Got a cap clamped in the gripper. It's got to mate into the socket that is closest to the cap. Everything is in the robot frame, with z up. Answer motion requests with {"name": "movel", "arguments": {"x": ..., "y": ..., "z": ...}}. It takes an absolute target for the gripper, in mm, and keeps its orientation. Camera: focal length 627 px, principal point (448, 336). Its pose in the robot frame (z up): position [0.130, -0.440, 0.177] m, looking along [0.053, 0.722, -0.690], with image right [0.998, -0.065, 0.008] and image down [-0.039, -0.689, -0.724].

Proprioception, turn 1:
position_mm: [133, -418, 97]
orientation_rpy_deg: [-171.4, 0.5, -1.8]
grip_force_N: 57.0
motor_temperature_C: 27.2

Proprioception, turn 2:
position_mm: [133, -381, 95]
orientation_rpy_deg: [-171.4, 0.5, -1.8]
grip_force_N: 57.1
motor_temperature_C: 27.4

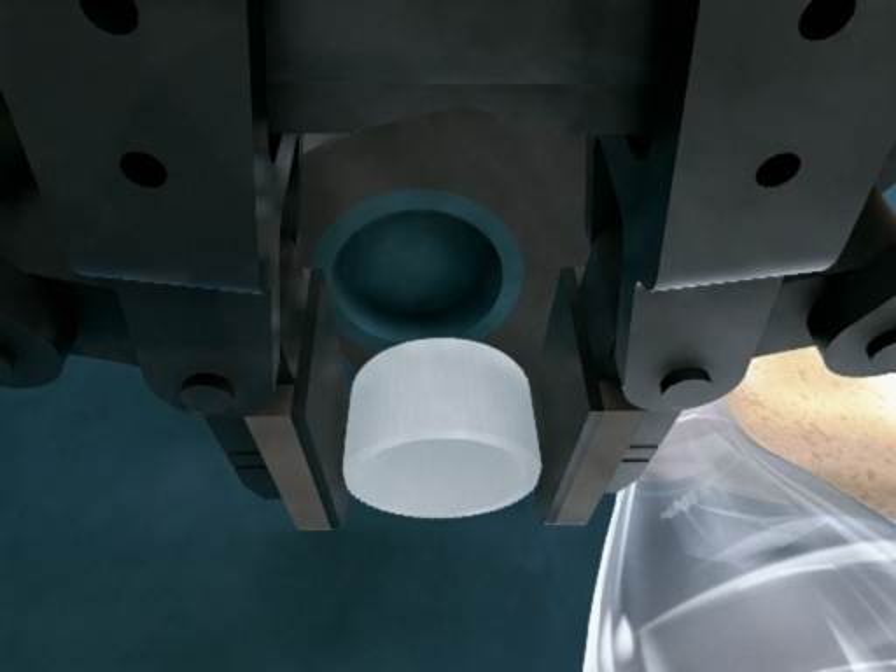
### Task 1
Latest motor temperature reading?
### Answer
27.4 C

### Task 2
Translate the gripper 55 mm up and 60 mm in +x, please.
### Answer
{"name": "movel", "arguments": {"x": 193, "y": -381, "z": 150}}

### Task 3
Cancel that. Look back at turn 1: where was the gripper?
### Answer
[133, -418, 97]
